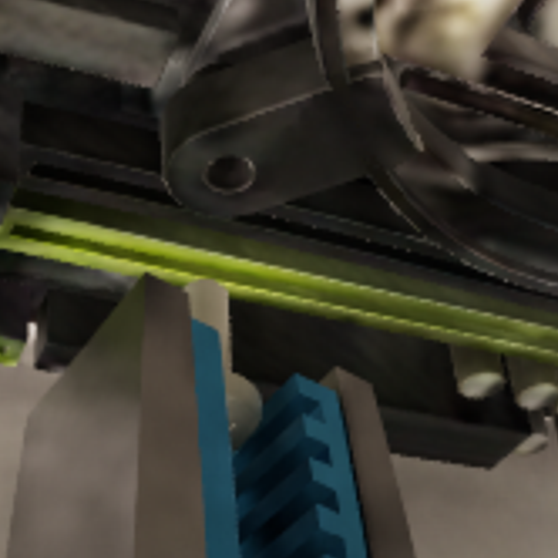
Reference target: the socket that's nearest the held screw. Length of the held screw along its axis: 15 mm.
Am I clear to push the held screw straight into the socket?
No. Tilt the held screw's back end 2 degrees right and 9 degrees away from the camera, pivoting on its leading end. Move the held screw 0.3 cm right. Then slide it straight in.
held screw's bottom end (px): (204, 293)
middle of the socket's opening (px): (229, 174)
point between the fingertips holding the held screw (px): (199, 410)
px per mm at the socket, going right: 11.2
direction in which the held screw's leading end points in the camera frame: [0.09, -0.69, 0.72]
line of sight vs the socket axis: 46 degrees
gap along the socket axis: 1.3 cm
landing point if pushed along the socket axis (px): (195, 181)
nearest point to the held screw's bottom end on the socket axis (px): (242, 286)
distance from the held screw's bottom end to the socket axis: 0.3 cm
